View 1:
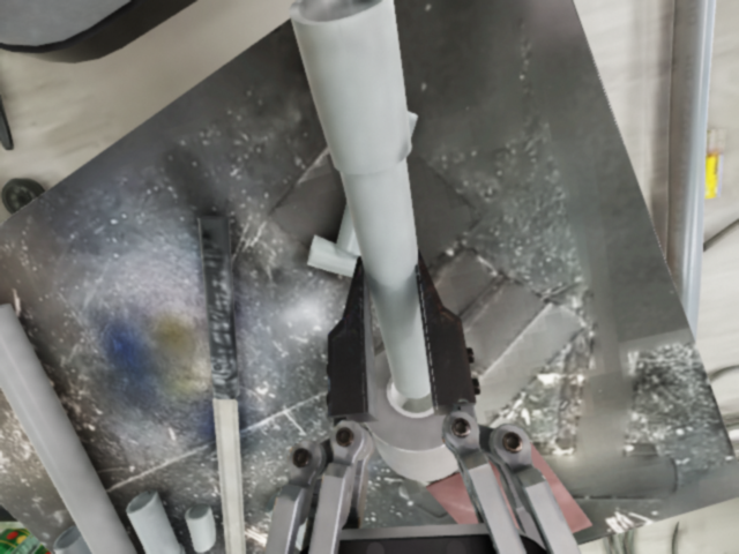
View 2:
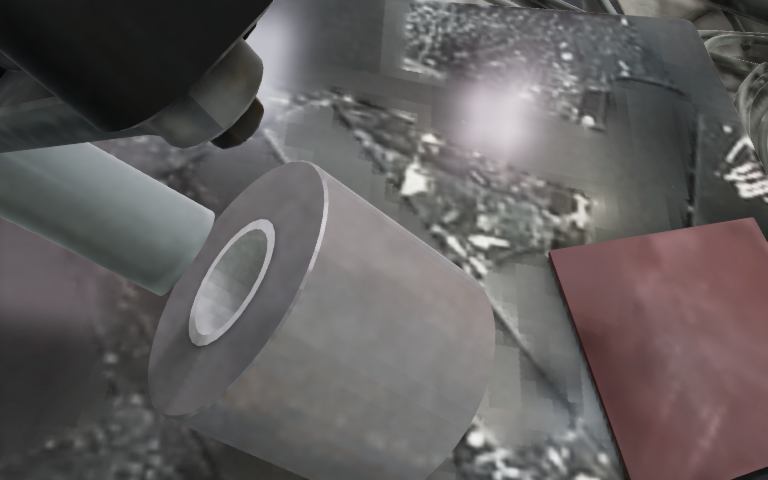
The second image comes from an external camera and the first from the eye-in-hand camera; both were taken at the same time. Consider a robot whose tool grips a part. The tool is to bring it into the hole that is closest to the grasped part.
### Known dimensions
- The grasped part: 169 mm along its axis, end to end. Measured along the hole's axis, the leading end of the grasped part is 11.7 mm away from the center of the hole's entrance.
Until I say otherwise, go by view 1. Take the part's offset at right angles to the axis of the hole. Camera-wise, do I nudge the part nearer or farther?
farther

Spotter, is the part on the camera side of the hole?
Yes

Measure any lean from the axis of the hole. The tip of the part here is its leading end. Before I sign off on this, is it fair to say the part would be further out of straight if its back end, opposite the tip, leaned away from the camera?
Yes
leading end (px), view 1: [413, 382]
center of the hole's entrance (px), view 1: [415, 390]
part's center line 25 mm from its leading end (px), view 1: [408, 354]
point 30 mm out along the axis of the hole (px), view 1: [409, 363]
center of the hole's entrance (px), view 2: [230, 280]
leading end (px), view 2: [189, 254]
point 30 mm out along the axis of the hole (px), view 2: [112, 213]
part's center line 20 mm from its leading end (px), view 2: [104, 211]
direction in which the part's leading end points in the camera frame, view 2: [0.76, 0.46, 0.45]
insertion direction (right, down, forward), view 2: [0.71, 0.49, 0.51]
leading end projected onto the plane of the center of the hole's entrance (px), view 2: [232, 279]
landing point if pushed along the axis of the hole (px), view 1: [415, 391]
